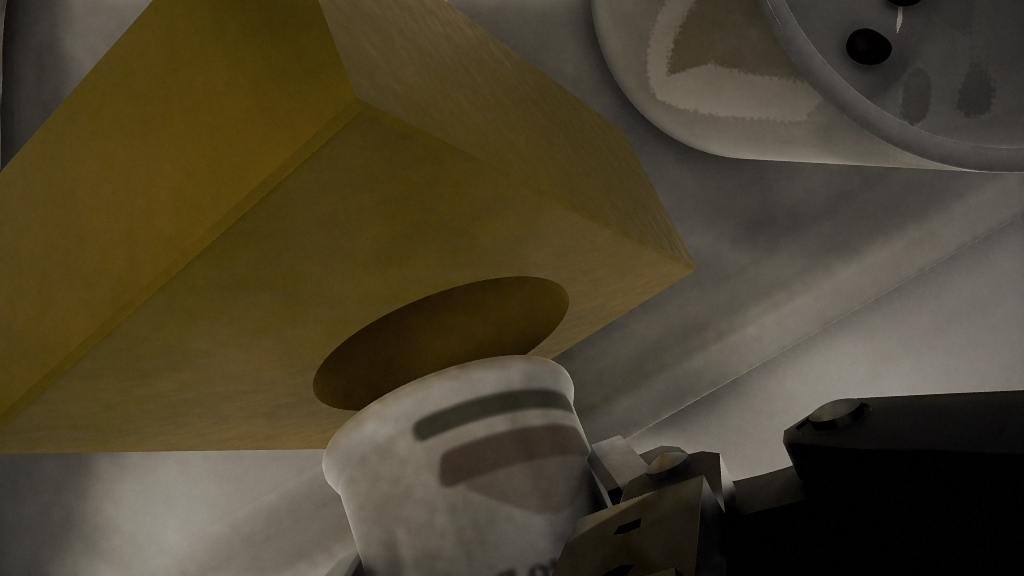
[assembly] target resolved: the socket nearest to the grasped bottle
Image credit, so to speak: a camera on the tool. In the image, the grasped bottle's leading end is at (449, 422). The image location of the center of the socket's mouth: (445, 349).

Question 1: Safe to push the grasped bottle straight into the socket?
Not yet. Tilt the grasped bottle's rear end 5° farther from the camera, pivoting on its leading end. Move the grasped bottle 3.8 mm right and 4.3 mm closer to the camera. Then guide it straight in.

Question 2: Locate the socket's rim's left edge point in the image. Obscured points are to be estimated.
(317, 398)

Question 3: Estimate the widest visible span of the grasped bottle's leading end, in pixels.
263 px

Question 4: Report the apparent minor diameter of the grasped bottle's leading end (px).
95 px

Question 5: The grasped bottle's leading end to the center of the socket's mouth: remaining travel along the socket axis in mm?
10.9 mm
